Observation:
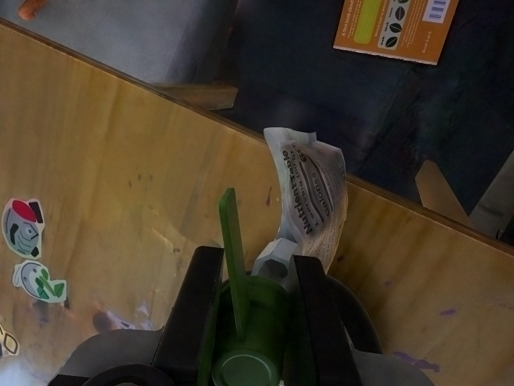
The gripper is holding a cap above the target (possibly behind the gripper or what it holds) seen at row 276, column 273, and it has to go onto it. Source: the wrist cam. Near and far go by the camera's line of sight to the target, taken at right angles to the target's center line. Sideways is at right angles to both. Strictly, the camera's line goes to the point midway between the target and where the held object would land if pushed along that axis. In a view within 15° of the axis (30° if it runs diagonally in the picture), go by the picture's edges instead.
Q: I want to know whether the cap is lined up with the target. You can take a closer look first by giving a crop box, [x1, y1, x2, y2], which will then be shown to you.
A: [130, 176, 340, 386]
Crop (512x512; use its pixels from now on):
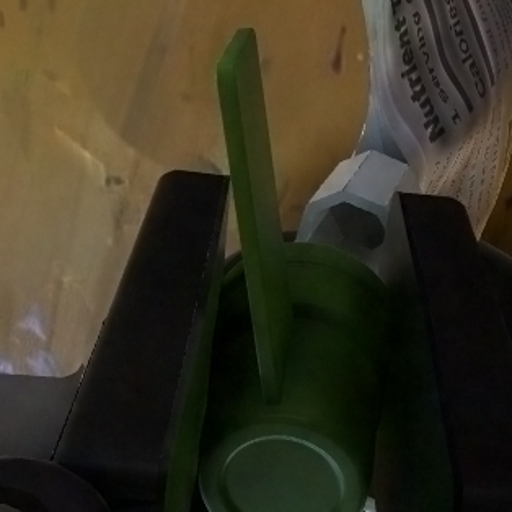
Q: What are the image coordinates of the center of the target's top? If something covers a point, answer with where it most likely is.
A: (349, 243)
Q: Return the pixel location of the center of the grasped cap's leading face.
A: (304, 322)
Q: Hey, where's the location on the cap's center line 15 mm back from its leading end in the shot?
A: (286, 437)
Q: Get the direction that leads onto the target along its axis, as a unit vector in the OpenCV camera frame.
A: [0.32, -0.23, 0.92]
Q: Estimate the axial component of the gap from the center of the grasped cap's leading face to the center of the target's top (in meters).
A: 0.0127
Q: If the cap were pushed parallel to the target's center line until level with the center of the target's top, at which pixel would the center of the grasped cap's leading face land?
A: (341, 259)
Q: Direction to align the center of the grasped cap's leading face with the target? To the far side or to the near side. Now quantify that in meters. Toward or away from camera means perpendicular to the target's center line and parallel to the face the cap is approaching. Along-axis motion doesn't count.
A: 0.0022 m to the near side
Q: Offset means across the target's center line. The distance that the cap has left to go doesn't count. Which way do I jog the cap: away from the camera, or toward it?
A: toward
